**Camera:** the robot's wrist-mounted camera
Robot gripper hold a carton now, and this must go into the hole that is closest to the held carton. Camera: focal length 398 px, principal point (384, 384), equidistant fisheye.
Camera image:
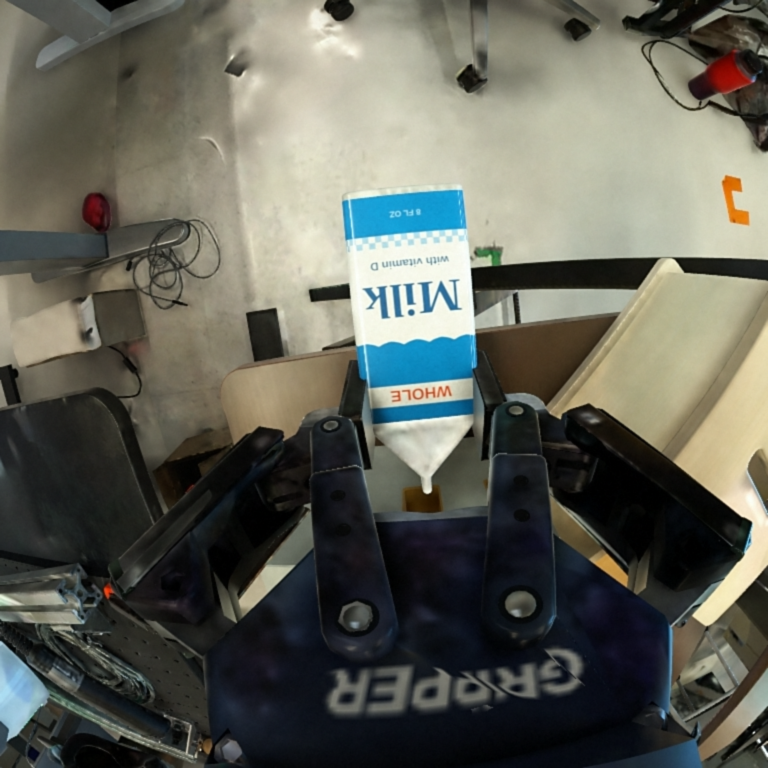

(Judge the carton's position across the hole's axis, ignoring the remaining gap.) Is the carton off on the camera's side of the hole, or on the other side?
the other side
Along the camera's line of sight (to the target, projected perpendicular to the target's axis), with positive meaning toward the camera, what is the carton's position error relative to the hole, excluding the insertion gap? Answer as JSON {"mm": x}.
{"mm": -2}
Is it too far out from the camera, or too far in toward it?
Too far out from the camera, 2 mm.
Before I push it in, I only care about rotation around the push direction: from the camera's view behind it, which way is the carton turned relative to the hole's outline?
Counterclockwise
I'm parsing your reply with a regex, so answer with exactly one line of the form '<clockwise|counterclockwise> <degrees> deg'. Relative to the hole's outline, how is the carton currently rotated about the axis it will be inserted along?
counterclockwise 1.9 deg
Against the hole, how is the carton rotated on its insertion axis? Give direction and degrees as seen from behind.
Anticlockwise 1.9°
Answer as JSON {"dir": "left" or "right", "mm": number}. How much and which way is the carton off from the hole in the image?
{"dir": "right", "mm": 2}
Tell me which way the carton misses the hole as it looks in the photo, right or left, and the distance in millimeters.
Right, 2 millimeters
